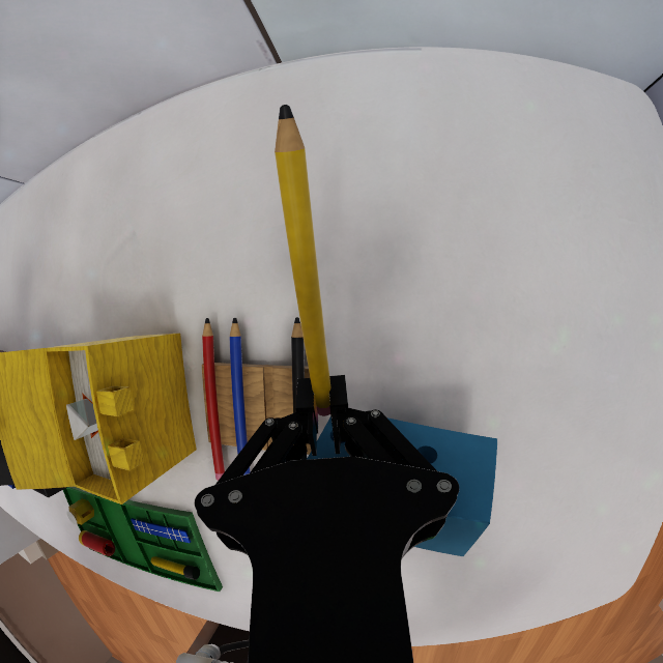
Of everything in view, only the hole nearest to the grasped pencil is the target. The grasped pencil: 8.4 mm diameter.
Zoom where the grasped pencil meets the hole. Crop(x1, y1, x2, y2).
crop(280, 350, 420, 490)
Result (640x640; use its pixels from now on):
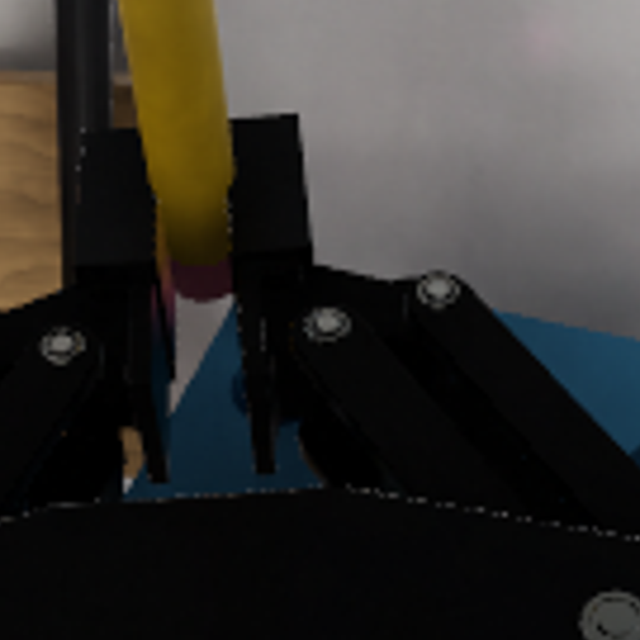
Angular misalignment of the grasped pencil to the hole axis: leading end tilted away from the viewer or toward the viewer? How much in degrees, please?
Away, 8.1°
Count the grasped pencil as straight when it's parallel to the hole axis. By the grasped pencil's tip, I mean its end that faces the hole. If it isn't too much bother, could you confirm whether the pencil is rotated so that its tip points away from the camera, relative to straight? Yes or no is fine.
Yes
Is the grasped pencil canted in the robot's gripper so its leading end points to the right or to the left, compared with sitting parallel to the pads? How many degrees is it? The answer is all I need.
Left, 0.1°
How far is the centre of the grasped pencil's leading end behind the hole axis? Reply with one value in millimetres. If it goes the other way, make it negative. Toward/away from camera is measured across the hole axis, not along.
-3.5
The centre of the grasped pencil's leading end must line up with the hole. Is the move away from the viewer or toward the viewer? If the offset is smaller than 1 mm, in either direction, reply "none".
Away
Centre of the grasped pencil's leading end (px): (206, 273)
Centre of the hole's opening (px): (279, 386)
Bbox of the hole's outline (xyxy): [230, 349, 328, 425]
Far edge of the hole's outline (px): (274, 350)
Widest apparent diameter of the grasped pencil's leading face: 78 px
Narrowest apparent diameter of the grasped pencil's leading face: 63 px
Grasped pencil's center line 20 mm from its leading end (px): (189, 154)
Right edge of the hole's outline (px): (328, 380)
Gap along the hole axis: 25.2 mm
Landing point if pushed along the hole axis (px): (226, 415)
